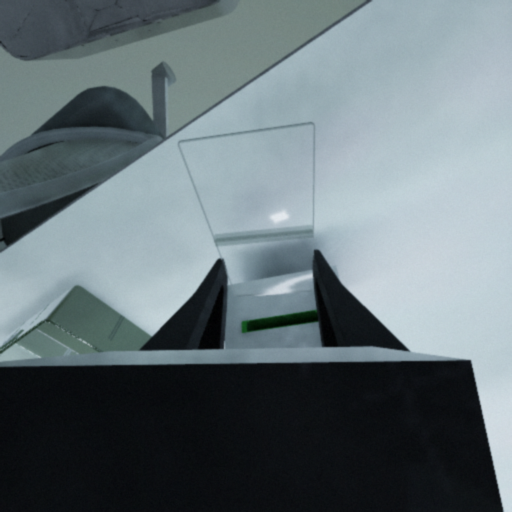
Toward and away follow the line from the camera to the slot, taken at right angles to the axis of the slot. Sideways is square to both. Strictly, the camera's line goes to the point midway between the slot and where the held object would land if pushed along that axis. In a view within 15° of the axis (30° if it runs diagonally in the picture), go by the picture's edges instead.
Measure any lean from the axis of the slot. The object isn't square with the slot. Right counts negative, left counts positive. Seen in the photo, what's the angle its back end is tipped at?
-10.2°
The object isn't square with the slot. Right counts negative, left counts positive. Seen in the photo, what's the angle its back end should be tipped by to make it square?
10.2°
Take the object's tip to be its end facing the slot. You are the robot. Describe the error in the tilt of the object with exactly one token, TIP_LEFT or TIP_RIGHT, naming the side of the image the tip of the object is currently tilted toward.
TIP_LEFT
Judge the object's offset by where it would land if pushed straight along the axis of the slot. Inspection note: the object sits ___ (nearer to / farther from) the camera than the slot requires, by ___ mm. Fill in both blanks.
Farther from, 10.7 mm
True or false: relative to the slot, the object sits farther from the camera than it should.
True
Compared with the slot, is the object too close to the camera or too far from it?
Too far
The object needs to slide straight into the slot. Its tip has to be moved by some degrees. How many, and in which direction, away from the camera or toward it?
6.3 degrees, away from the camera.
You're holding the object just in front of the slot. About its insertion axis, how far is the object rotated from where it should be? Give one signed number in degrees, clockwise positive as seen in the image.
+2.7°
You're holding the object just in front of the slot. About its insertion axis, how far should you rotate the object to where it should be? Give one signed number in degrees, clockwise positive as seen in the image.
-2.7°
